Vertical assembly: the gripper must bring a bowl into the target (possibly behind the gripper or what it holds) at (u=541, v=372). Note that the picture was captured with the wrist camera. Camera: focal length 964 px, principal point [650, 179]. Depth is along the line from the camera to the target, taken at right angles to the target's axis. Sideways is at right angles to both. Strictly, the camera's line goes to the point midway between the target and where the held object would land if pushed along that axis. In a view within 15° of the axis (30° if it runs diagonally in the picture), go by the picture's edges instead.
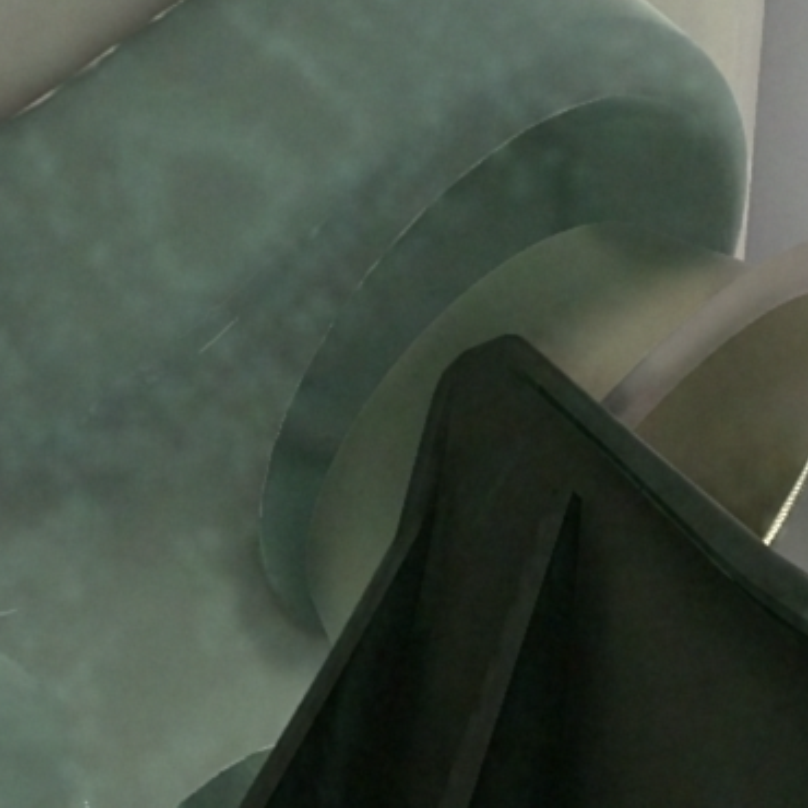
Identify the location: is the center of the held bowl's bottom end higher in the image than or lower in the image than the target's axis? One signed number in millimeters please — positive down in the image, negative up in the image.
11.4

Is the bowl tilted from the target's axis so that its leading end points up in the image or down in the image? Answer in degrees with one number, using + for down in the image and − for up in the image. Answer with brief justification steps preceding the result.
Leading end at [512, 422]
10 mm back along its center line: [546, 452]
If it were straight, that would be at [546, 450]
The difference has a component of 1.1 px down in the image
At about 5.29 px/mm, that's 1.1 / 5.29 = 0.2 mm
Its rear end leans asin(0.2 / 10) = 1° that way, so its leading end points up in the image
Final answer: -1
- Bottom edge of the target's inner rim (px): [331, 635]
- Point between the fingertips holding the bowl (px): [601, 376]
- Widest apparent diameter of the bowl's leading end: 498 px
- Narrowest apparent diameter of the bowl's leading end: 221 px
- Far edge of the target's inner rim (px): [627, 449]
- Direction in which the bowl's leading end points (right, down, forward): [-0.74, -0.47, 0.49]
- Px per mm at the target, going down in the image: 5.0
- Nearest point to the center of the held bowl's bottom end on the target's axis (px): [549, 378]
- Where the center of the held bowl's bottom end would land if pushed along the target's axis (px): [504, 415]
